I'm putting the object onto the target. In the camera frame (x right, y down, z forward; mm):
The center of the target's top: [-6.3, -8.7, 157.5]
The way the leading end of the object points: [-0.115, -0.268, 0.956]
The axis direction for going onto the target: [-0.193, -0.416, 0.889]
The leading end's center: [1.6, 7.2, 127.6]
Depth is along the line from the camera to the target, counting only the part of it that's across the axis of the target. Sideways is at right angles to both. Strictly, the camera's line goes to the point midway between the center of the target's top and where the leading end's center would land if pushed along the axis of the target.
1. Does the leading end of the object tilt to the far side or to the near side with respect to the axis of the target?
far side

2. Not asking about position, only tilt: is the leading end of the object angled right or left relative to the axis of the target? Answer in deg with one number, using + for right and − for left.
+1

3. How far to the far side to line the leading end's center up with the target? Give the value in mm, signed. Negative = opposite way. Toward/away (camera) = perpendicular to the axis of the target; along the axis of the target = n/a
-2.1
